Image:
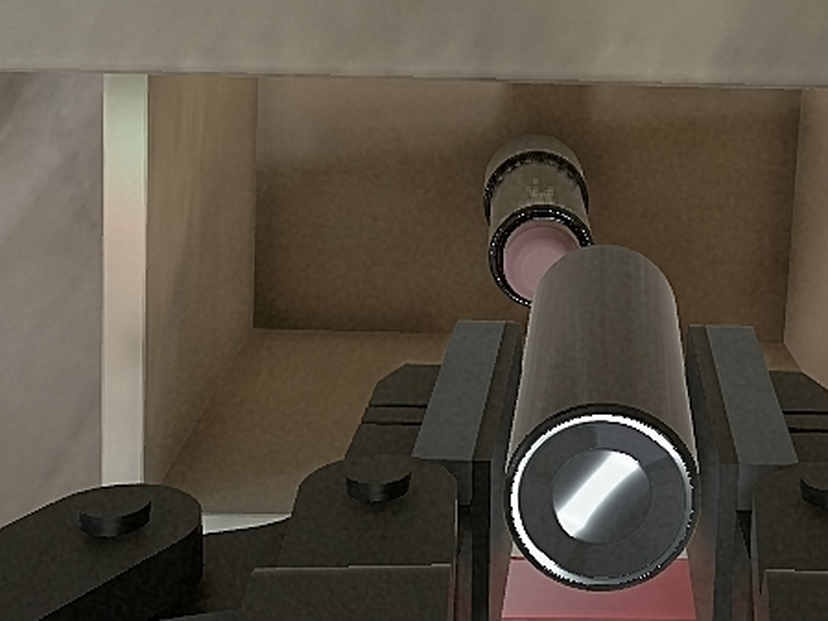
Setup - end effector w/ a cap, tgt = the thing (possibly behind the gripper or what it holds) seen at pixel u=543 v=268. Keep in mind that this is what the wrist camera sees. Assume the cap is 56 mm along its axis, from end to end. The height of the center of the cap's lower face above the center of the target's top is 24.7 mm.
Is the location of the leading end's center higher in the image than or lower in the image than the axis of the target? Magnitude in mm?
0 mm
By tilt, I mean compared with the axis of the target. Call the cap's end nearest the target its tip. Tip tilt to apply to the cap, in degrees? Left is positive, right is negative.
+3.6°
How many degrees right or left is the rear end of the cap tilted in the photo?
3.6° left.
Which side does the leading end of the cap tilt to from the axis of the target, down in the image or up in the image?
up
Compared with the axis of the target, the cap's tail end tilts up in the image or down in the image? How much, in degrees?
down, 2.2°
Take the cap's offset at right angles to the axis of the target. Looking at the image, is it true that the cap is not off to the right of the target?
No
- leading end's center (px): (603, 314)
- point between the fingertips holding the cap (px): (601, 436)
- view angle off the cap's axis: 17.3°
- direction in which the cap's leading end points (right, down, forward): [-0.03, -0.17, 0.99]
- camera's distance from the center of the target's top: 21.3 cm
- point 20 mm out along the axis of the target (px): (546, 303)
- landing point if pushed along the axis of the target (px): (593, 270)
